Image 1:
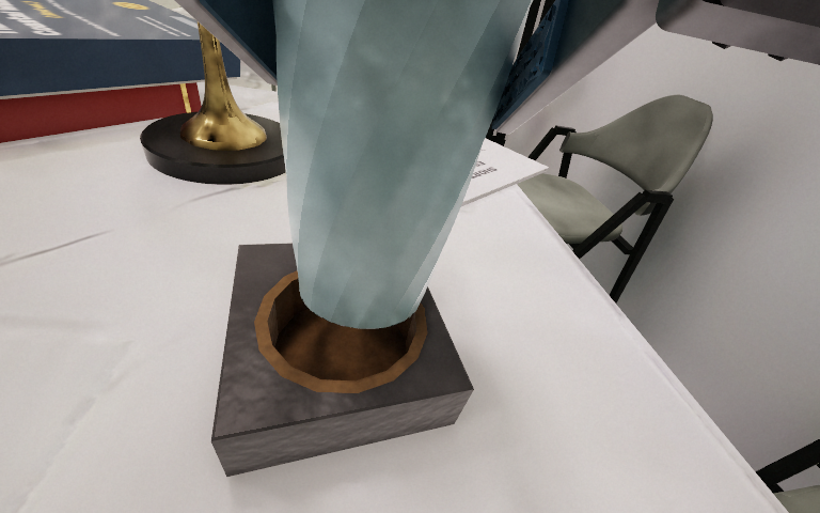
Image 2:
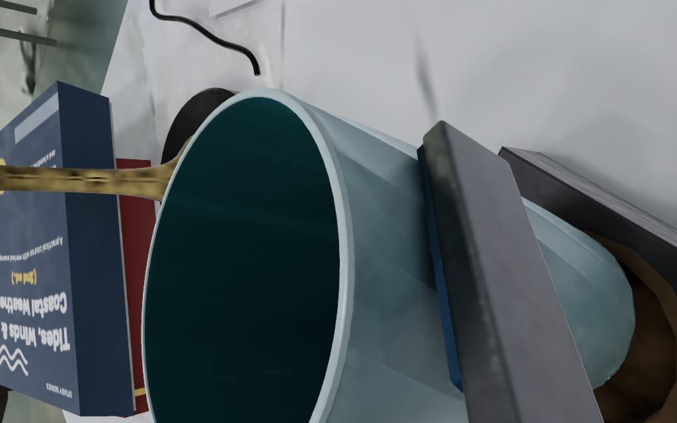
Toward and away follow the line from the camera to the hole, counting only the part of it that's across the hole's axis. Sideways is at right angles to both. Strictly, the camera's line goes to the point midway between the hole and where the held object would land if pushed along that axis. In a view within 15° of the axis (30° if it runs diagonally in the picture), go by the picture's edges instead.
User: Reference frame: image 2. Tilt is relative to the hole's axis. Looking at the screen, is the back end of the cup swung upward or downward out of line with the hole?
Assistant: upward
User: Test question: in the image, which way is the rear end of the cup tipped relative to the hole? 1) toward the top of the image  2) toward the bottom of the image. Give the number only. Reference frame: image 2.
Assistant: 1
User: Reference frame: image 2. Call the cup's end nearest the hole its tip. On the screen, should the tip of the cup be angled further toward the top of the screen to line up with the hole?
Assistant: Yes
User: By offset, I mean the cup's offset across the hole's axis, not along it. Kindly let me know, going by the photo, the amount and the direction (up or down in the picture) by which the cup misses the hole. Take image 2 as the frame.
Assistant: Up, 11.9 mm
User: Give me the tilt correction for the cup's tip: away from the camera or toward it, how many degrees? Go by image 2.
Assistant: Away from the camera, 2°
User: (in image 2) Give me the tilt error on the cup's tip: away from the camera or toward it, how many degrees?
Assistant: Toward the camera, 2°
